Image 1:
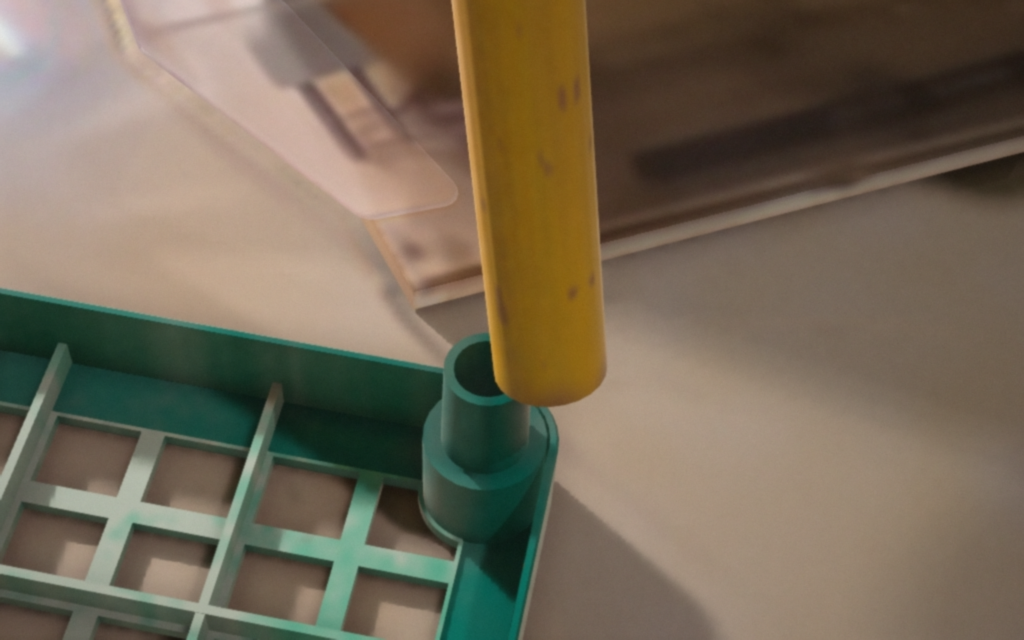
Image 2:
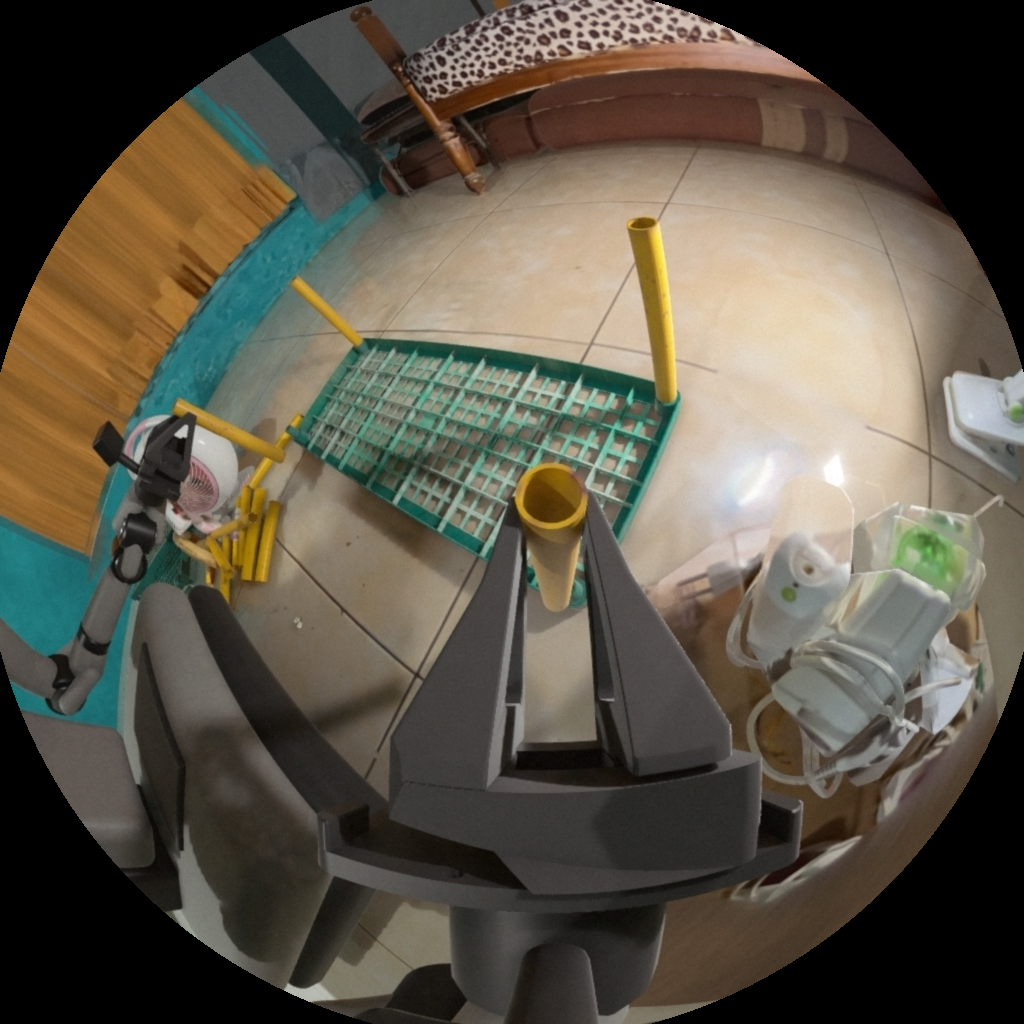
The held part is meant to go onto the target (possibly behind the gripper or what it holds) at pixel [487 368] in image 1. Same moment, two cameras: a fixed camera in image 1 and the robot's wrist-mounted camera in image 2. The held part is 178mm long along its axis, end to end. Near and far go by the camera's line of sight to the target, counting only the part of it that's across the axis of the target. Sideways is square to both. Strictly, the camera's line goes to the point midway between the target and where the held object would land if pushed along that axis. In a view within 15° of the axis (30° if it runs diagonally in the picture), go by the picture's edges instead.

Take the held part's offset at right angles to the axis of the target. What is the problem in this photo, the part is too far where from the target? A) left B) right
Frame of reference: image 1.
B
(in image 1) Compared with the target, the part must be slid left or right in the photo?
Left
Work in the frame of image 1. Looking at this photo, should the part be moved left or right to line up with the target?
It should be moved left.
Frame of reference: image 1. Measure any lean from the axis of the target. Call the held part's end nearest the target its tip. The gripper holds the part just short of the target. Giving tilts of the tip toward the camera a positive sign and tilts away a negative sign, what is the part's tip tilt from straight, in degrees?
+14°
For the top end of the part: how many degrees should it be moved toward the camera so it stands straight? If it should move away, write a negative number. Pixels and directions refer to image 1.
+14°
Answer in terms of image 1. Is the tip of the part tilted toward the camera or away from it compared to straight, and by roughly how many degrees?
Toward the camera, 14°
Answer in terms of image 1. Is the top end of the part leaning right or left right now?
Left
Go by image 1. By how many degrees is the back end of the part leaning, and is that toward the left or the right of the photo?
7°, toward the left.
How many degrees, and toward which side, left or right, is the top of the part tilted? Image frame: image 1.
7 degrees, left
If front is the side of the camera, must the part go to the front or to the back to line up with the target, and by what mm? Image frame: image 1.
To the back, 2.4 mm.
